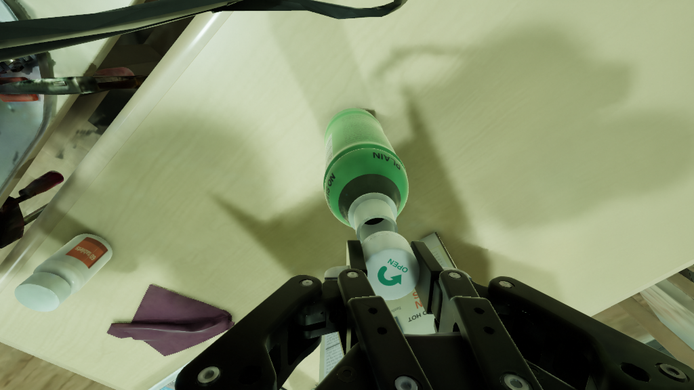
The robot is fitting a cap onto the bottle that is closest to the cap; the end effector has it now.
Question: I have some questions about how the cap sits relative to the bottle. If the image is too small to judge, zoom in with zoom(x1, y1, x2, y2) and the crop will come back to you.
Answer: zoom(340, 160, 480, 300)
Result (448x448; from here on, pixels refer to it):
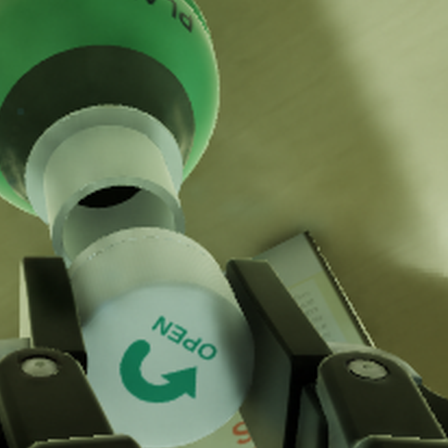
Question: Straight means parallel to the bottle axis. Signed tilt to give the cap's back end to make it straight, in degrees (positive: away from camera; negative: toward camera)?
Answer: +12.5°
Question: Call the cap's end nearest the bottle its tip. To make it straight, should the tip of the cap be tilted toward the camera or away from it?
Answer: The tip should be tilted 12.5° toward the camera.
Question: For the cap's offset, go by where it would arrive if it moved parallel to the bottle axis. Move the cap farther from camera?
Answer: No
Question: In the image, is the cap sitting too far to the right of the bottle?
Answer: Yes
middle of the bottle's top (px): (118, 233)
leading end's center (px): (141, 307)
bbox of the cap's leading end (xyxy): [55, 227, 227, 384]
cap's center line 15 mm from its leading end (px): (156, 350)
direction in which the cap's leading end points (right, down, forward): [-0.04, -0.26, 0.96]
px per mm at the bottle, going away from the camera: 4.4
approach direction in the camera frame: [-0.05, -0.46, 0.88]
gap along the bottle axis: 14.3 mm
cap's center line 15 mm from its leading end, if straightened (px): (157, 367)
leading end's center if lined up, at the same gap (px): (130, 281)
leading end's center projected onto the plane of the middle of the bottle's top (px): (129, 259)
